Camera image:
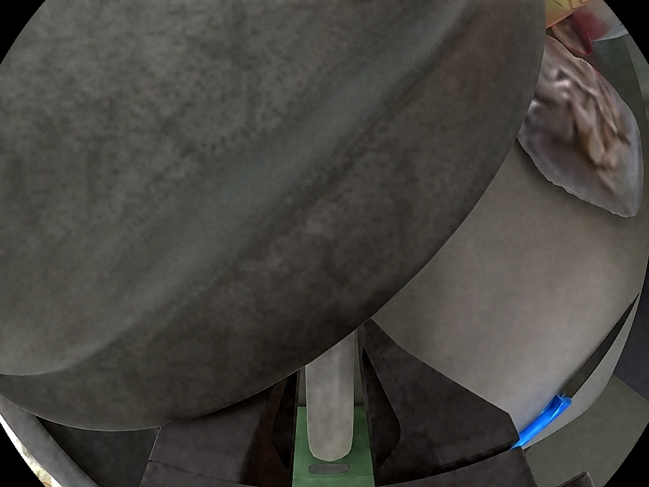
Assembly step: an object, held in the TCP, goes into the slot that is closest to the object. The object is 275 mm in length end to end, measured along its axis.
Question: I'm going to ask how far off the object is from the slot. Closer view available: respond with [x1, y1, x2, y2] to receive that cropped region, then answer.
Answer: [240, 347, 380, 487]
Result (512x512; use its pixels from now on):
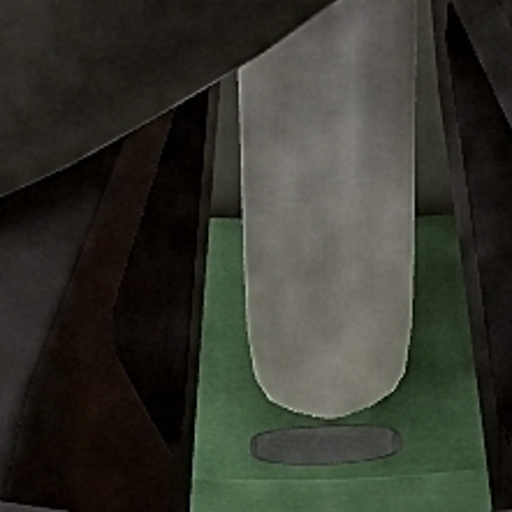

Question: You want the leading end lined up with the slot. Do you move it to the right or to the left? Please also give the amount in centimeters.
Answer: right, 0.01 cm

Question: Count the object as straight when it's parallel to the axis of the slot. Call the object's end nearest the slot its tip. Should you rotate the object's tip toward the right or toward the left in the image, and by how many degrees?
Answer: Toward the left, 3°

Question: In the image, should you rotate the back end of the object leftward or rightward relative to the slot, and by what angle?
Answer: Rightward, 3°

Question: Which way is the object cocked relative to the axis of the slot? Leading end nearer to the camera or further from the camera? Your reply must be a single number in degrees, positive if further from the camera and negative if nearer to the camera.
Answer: 1

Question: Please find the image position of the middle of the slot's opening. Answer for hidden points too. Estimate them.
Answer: (326, 444)

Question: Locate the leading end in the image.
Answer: (330, 400)

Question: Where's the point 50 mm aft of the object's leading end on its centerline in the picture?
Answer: (329, 232)

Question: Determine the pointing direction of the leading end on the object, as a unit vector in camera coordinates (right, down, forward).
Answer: [0.02, 0.98, 0.19]

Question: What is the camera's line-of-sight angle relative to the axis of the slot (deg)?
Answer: 29°

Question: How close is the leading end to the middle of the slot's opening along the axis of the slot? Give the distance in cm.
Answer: 1.83 cm

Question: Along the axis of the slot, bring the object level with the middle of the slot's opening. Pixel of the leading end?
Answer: (325, 445)
